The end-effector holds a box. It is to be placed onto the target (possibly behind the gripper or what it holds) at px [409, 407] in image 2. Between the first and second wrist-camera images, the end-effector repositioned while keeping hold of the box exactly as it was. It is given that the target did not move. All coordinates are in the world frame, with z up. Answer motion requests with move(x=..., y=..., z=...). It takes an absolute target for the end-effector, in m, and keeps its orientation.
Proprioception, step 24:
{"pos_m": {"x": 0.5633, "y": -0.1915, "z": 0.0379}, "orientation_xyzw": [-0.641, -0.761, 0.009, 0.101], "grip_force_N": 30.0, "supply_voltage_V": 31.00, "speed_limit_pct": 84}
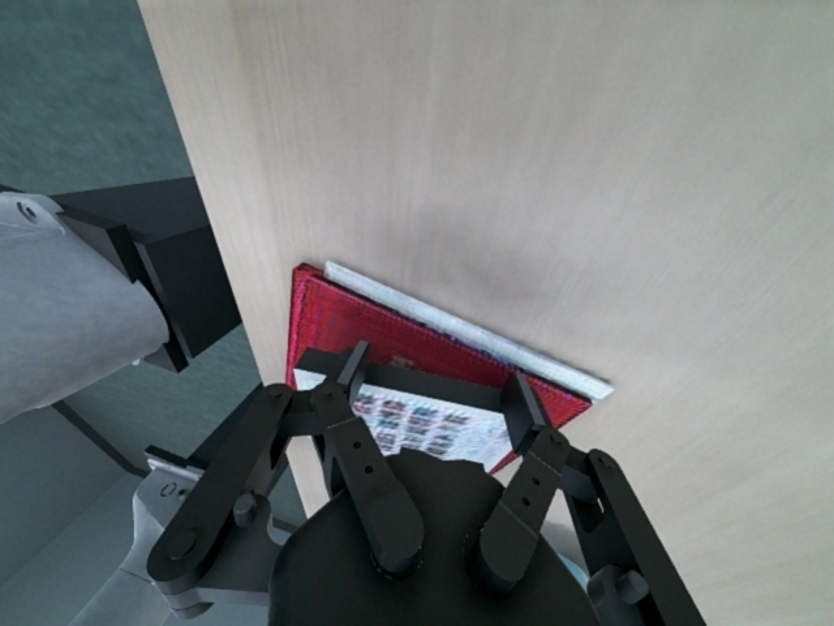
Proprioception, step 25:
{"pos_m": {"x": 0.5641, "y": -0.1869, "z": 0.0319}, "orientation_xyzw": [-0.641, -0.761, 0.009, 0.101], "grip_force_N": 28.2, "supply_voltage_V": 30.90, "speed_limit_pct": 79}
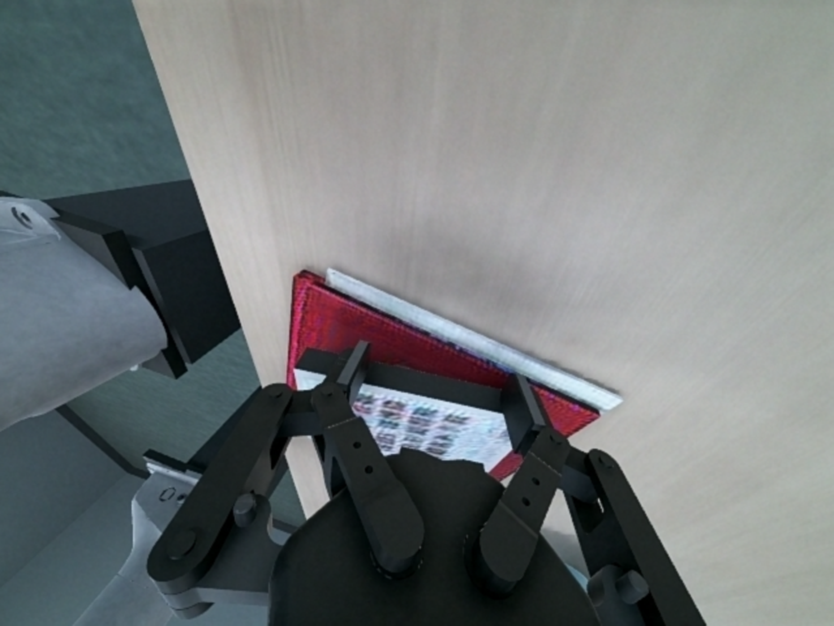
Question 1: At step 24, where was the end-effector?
{"x": 0.5633, "y": -0.1915, "z": 0.0379}
